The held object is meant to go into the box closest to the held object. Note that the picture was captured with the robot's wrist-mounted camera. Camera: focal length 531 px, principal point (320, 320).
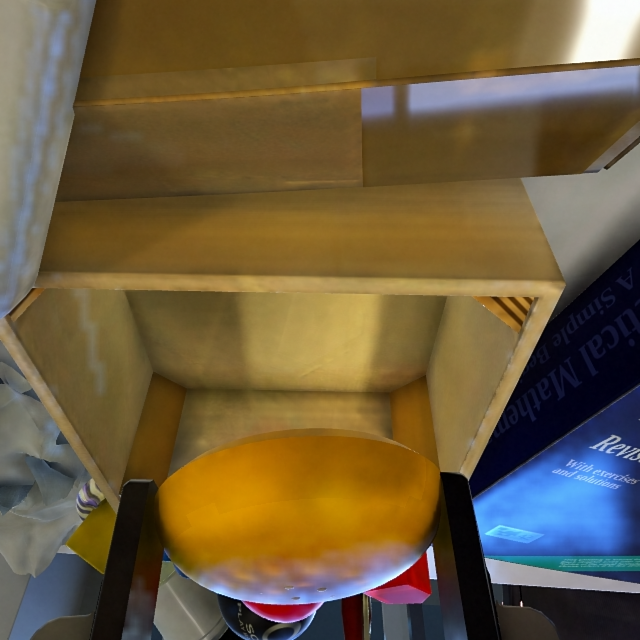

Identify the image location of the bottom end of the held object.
(300, 490)

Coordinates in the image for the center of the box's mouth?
(274, 434)

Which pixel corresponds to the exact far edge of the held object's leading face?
(295, 535)

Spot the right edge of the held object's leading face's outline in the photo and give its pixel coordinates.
(427, 485)

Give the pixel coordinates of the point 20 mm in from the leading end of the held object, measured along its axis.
(305, 574)

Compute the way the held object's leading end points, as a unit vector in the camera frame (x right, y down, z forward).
[-0.08, -0.76, 0.65]

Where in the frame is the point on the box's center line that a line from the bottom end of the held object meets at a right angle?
(268, 513)

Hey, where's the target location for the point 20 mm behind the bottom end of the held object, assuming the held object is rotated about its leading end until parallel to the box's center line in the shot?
(297, 573)

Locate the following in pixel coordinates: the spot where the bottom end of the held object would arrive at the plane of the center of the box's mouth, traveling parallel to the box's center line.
(304, 408)

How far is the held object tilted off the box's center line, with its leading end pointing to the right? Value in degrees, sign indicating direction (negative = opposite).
-5

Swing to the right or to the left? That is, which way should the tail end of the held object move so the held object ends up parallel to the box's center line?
Left

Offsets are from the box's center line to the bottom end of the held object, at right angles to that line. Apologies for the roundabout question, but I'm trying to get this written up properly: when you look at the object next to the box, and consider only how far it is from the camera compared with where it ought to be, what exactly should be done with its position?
Move it farther from the camera

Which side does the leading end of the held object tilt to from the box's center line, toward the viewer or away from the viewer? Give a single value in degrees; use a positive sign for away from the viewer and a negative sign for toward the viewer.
-1

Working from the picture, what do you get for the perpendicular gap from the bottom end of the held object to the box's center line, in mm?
18 mm
